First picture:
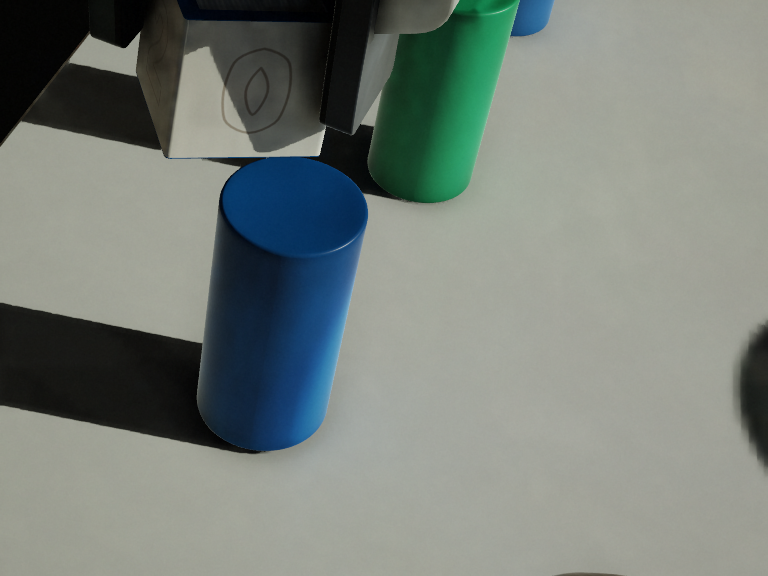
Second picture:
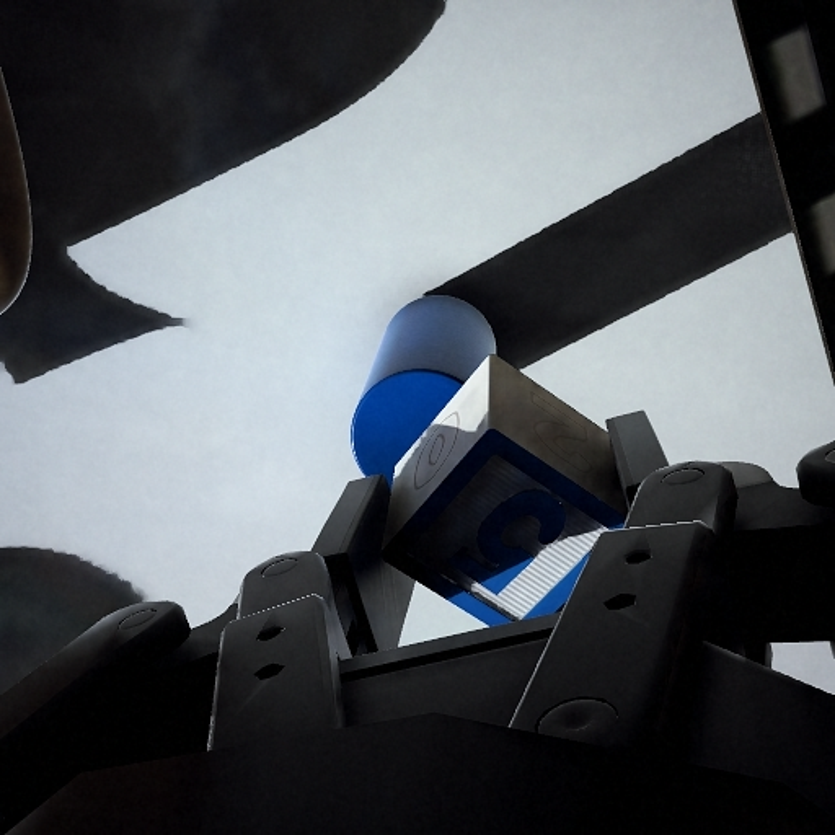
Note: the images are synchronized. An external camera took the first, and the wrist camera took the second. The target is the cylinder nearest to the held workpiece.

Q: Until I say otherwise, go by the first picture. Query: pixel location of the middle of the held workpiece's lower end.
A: (226, 112)
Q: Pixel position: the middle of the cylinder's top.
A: (294, 203)
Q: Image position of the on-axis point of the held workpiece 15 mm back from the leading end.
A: (236, 45)
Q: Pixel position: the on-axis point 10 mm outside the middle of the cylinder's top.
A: (300, 164)
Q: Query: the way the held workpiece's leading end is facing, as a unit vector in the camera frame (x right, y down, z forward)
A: [-0.20, 0.75, 0.63]
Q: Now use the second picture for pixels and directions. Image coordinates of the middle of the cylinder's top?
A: (422, 440)
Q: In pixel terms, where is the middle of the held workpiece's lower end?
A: (504, 454)
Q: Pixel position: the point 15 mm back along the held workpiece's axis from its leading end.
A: (506, 495)
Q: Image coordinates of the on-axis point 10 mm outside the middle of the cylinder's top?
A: (419, 459)
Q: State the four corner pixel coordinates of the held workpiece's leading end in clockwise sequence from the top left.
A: (492, 349), (619, 440), (515, 549), (393, 467)
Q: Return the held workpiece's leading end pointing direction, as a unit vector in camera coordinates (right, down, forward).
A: [0.06, -0.44, 0.90]
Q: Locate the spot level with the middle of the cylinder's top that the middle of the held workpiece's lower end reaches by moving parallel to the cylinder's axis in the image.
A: (503, 424)
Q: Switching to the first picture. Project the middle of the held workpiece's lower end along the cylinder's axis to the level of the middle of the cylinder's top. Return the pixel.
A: (220, 171)
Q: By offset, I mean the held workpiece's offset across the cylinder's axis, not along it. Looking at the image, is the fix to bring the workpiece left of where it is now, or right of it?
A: The fix is to bring it right.
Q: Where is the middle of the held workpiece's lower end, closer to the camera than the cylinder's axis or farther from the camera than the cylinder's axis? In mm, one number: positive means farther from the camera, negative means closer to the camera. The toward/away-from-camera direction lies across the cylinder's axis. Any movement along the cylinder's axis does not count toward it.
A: 7
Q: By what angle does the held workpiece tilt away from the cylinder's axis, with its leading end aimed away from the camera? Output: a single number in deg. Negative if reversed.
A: -4
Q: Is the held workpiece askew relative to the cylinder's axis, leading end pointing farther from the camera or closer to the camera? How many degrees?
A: 4° closer
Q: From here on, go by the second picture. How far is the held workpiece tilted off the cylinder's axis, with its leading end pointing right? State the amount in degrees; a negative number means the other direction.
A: -1
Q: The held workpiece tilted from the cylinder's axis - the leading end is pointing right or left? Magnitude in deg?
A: 1° left
